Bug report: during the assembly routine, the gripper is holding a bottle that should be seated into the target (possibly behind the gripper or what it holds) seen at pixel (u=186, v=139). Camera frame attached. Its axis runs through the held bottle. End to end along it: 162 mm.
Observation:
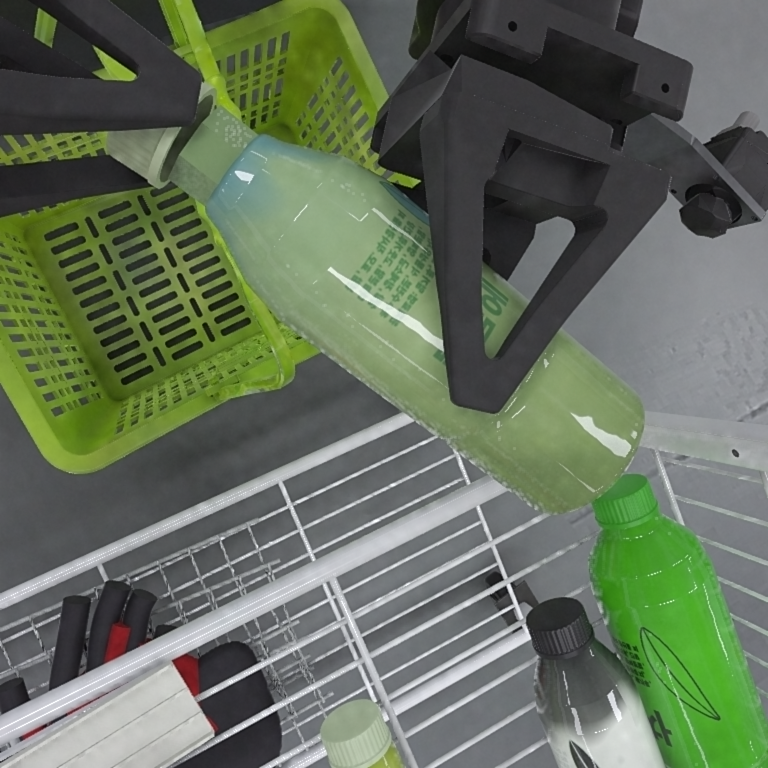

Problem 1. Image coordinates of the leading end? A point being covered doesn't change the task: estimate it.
[195, 143]
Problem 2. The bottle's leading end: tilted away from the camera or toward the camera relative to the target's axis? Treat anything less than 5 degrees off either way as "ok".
ok
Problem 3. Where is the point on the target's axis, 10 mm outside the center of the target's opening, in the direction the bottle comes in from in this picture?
[217, 160]
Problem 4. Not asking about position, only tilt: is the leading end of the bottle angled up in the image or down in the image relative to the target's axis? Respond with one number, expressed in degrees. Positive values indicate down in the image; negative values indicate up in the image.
-4.9
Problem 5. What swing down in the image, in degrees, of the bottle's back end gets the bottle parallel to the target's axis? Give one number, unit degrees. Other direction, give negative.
-4.9
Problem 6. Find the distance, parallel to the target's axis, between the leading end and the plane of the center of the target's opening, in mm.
2.8 mm
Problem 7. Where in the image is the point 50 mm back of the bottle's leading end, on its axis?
[335, 253]
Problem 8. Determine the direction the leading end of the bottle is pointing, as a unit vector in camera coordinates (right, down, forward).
[-0.77, -0.58, -0.26]
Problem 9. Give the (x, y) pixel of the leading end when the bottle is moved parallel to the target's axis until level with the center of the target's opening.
[187, 137]
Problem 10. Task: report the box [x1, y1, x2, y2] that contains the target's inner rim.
[159, 94, 212, 182]
